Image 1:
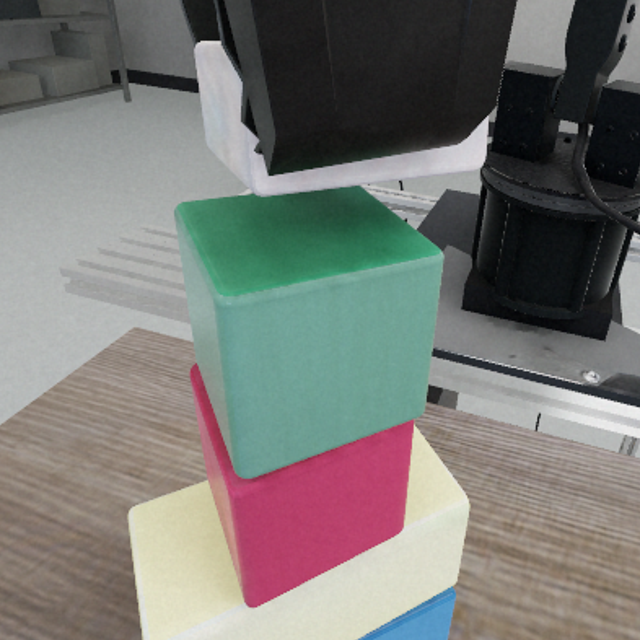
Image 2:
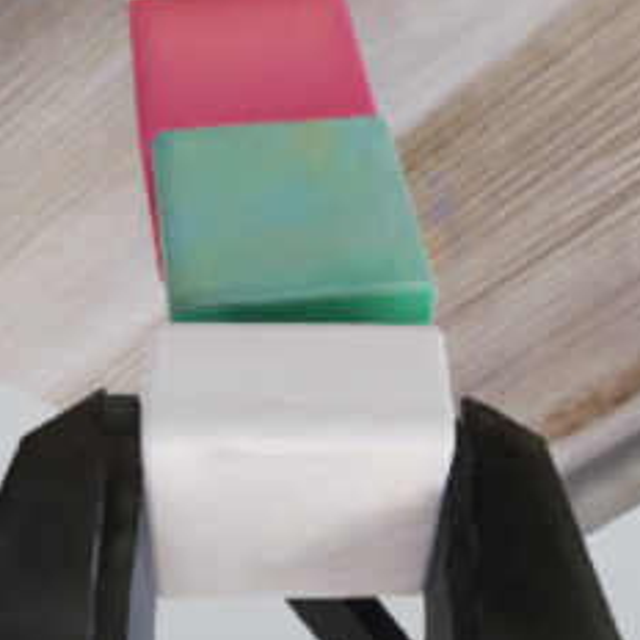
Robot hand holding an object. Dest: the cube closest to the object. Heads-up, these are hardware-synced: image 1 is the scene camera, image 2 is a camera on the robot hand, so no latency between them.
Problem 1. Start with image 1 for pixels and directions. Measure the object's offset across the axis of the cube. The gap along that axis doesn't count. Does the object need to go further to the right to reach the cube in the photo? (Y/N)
N
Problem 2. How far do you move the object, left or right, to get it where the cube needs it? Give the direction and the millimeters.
4.9 mm left
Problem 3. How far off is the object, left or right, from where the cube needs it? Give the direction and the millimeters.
4.9 mm right
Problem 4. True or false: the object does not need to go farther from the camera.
True
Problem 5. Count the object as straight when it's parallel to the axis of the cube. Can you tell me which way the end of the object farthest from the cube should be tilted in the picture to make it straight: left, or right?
Right
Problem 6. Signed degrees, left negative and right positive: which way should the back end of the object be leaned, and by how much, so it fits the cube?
+2.5°
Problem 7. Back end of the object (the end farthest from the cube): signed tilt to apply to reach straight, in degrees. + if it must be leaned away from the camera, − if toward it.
-6.0°
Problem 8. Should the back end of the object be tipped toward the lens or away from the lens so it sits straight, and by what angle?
Toward the lens, 6.0°
